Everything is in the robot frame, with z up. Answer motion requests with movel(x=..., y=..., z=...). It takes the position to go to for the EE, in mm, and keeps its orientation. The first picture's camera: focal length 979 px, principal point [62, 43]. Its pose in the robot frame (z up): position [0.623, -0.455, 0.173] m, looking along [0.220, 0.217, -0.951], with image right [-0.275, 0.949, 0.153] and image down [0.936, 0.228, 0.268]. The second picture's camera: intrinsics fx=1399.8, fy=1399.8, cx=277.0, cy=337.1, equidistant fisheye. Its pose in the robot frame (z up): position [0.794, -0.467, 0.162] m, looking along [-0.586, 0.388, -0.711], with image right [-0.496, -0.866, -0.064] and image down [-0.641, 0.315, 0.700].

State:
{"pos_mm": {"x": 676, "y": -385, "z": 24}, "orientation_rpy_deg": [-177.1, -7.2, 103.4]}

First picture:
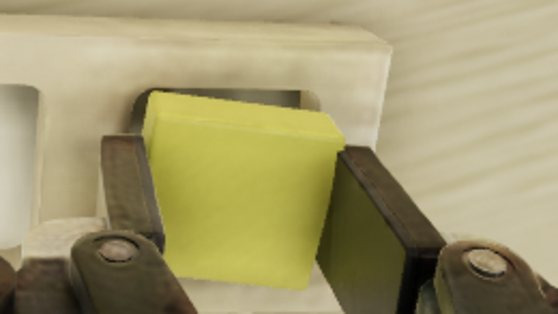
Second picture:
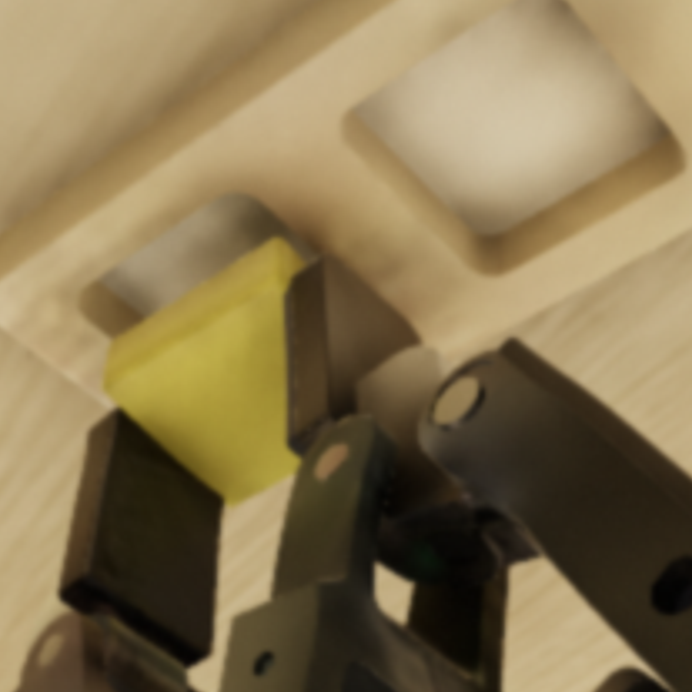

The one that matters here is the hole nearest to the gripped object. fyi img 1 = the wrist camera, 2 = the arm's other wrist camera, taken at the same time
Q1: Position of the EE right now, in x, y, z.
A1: {"x": 676, "y": -385, "z": 24}

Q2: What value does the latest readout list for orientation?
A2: [-177.1, -7.2, 103.4]

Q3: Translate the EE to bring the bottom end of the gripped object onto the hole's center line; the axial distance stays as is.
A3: movel(x=679, y=-383, z=24)
